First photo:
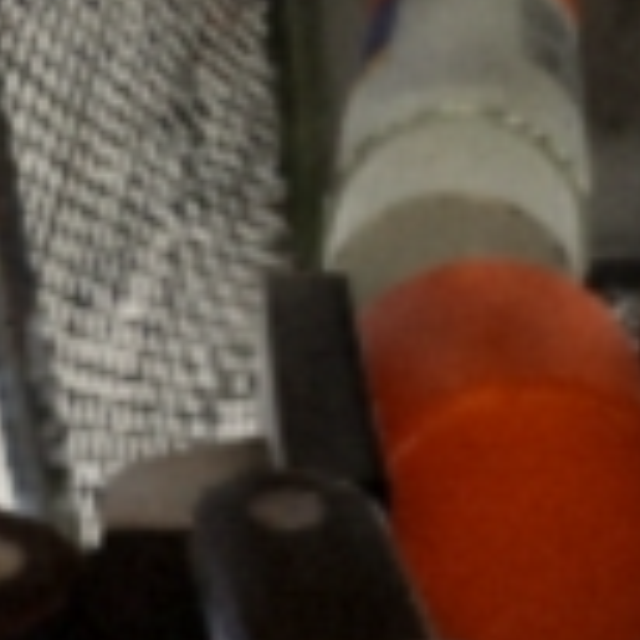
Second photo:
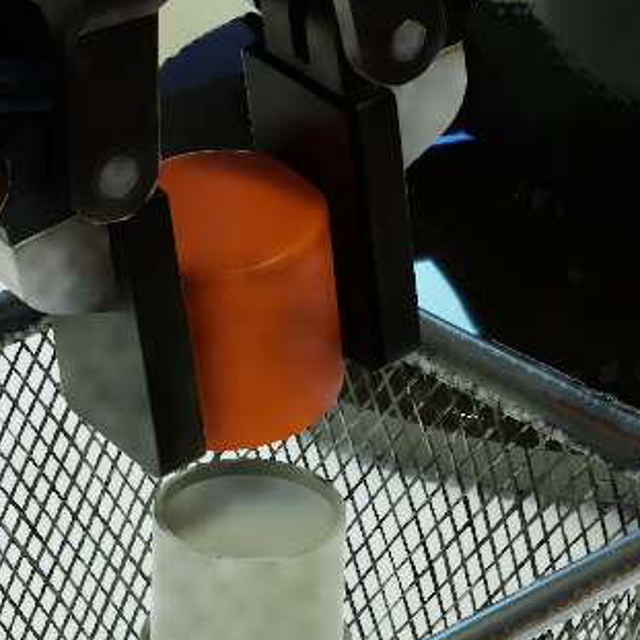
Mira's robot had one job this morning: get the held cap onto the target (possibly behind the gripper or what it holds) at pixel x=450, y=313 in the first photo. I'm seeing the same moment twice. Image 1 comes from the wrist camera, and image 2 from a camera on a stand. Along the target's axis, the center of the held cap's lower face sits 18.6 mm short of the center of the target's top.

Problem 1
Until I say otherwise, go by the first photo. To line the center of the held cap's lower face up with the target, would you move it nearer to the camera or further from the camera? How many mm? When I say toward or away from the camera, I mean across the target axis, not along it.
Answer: 1 mm nearer

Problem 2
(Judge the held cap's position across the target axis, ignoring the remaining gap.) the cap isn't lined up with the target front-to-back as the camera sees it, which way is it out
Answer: back, away from the camera

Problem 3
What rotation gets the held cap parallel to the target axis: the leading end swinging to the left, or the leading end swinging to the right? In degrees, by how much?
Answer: 9° right

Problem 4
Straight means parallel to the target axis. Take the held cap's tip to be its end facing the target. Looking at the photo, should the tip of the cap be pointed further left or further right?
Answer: It should be pointed further right.

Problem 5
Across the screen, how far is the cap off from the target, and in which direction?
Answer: 3 mm to the right

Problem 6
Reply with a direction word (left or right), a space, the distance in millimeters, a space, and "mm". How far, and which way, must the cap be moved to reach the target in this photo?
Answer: left 3 mm

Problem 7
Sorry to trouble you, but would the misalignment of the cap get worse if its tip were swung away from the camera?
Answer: Yes
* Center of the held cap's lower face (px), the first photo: (477, 411)
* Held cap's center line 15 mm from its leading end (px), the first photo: (504, 490)
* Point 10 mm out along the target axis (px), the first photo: (446, 359)
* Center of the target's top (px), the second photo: (249, 508)
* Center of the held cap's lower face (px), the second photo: (230, 381)
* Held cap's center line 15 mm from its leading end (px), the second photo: (219, 281)
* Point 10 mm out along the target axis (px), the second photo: (251, 438)
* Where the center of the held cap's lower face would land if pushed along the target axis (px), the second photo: (227, 512)
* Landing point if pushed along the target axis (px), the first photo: (480, 323)
